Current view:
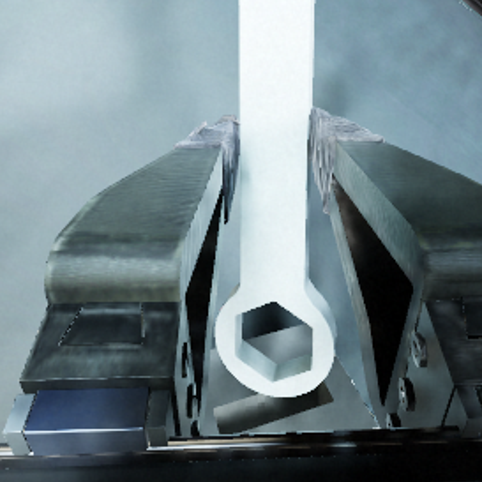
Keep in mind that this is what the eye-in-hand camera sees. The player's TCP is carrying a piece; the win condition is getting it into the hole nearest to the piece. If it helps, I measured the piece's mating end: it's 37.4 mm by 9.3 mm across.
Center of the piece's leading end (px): (275,386)
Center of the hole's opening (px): (273,404)
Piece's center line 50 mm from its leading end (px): (276,240)
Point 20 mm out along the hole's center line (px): (274,358)
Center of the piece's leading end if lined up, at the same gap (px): (274,386)
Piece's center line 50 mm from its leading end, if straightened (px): (277,258)
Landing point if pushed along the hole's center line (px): (274,405)
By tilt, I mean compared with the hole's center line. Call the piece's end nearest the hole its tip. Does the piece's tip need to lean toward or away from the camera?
It needs to lean away from the camera.
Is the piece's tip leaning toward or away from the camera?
It's leaning toward the camera.
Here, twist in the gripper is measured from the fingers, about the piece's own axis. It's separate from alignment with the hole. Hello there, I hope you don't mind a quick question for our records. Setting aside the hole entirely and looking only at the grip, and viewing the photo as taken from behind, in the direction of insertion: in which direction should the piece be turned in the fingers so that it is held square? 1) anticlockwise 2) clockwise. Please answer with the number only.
1
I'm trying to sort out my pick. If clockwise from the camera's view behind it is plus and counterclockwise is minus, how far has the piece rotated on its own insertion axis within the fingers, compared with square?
15°
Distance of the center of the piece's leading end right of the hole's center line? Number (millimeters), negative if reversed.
0.2
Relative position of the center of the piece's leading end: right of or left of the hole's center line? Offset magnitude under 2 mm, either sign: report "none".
none
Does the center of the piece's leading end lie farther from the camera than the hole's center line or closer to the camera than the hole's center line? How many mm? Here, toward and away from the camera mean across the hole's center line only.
Closer, 0.2 mm
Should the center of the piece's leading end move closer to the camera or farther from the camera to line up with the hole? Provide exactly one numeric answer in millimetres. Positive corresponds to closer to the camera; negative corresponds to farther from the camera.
-0.2
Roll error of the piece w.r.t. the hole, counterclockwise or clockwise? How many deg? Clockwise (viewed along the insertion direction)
Clockwise, 33°
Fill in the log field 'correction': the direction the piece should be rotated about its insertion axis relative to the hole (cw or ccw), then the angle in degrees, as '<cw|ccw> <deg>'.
ccw 33
